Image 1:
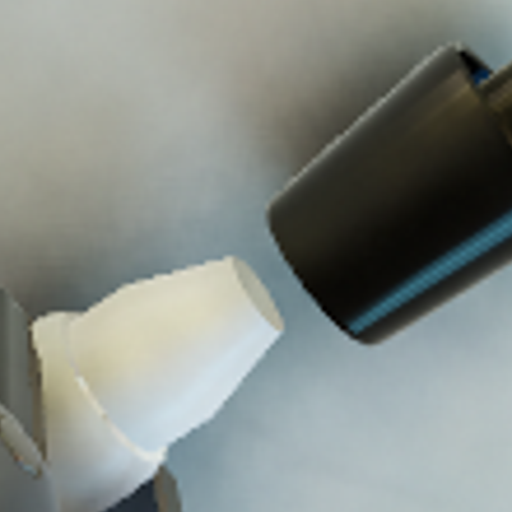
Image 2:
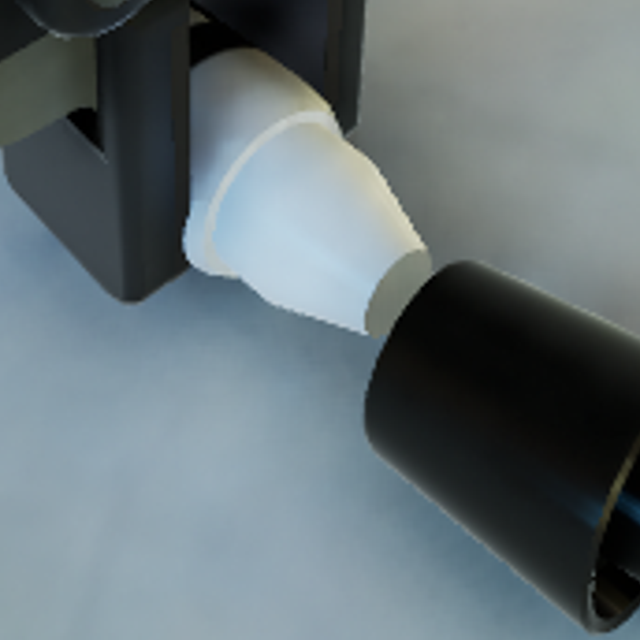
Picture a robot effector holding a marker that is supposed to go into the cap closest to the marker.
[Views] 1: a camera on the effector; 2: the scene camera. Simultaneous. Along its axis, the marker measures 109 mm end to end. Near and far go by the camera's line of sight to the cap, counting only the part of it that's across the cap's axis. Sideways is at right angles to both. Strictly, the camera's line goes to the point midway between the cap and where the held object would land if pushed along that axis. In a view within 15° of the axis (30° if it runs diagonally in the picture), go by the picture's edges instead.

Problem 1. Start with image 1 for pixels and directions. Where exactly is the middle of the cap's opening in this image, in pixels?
x=322, y=274
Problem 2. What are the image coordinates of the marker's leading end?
x=257, y=293
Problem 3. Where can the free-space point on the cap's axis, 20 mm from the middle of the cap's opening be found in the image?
x=157, y=397
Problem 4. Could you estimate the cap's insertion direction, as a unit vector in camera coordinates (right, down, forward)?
[0.75, -0.55, -0.37]
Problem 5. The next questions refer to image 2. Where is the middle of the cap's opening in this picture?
x=428, y=354
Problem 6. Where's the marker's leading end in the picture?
x=398, y=293
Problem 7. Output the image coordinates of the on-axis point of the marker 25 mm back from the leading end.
x=216, y=145
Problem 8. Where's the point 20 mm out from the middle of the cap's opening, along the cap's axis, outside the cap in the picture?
x=257, y=245
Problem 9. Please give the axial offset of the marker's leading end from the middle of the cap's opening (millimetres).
5.5 mm
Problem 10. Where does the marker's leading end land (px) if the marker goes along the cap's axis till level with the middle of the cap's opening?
x=447, y=323
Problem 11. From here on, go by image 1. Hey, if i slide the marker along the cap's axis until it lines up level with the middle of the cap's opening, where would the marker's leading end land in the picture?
x=304, y=258
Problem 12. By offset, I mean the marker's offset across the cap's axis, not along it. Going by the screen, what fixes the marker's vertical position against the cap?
Bring it lower
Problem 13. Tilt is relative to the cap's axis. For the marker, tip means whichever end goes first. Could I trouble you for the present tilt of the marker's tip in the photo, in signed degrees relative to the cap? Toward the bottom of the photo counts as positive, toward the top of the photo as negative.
+4°
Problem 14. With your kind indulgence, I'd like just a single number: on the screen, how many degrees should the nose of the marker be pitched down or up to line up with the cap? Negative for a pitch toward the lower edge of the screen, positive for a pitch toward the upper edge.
+4°
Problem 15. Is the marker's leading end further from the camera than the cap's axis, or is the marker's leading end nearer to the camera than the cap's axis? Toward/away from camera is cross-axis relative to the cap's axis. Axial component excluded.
Nearer
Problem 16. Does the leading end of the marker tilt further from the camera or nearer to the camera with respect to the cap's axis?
Further
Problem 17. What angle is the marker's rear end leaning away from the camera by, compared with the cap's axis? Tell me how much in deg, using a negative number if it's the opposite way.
-4
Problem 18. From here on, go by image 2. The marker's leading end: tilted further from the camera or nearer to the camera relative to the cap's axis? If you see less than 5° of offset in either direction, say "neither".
neither
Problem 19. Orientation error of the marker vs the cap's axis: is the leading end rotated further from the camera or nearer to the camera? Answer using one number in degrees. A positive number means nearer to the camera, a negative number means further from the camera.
1
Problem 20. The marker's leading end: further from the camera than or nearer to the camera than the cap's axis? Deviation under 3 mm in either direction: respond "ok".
ok
